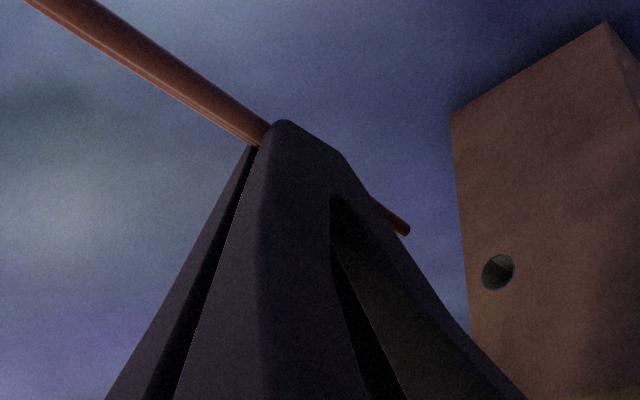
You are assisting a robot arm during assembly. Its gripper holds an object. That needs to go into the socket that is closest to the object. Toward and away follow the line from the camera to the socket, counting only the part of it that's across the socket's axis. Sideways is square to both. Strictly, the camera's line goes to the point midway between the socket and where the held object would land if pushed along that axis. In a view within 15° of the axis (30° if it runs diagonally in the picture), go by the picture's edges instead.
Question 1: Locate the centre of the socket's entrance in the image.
(497, 272)
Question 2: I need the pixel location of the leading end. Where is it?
(404, 230)
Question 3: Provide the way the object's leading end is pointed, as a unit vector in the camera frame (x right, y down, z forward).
[0.69, 0.44, 0.57]
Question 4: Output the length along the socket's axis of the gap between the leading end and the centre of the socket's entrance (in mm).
26
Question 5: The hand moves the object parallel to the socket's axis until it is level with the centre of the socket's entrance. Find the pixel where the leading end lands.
(486, 286)
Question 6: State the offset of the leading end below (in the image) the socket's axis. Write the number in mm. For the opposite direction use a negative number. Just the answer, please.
+4
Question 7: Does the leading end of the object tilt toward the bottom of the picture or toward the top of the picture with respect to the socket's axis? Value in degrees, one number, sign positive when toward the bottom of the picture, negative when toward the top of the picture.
0
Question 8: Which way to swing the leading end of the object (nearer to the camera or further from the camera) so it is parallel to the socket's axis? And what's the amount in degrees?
3° nearer
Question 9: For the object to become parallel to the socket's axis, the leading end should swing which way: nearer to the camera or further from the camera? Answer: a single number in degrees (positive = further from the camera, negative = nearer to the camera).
-3
